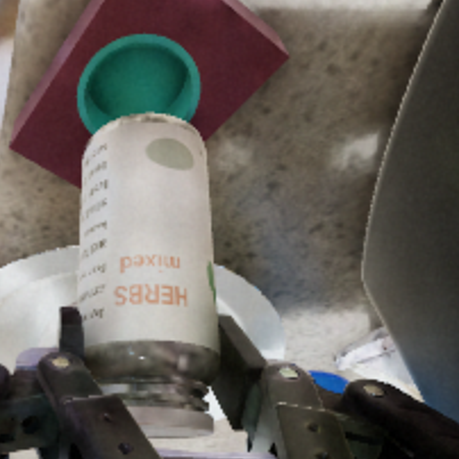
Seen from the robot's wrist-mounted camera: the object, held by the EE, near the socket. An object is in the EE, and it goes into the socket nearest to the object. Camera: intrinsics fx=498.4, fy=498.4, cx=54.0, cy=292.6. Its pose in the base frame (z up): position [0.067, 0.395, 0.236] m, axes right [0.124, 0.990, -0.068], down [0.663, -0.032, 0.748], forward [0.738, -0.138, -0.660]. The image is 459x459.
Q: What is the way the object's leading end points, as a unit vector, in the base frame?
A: [-0.35, 0.03, -0.94]
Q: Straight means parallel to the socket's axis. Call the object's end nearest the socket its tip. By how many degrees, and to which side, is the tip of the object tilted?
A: 3° to the right
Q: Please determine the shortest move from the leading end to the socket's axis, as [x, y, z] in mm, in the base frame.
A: [-0.6, -0.3, 0.0]
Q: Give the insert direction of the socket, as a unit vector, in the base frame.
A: [0.00, 0.00, -1.00]
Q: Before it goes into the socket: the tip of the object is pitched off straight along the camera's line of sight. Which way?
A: Toward the lens
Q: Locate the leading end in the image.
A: [142, 149]
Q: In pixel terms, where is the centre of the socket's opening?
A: [137, 97]
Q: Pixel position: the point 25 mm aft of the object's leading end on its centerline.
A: [143, 206]
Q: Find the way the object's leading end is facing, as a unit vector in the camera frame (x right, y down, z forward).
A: [0.05, -0.93, 0.36]
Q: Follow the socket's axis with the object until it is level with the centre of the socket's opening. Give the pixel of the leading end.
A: [138, 98]
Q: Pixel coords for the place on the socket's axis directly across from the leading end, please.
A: [142, 148]
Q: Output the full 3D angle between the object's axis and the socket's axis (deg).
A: 20
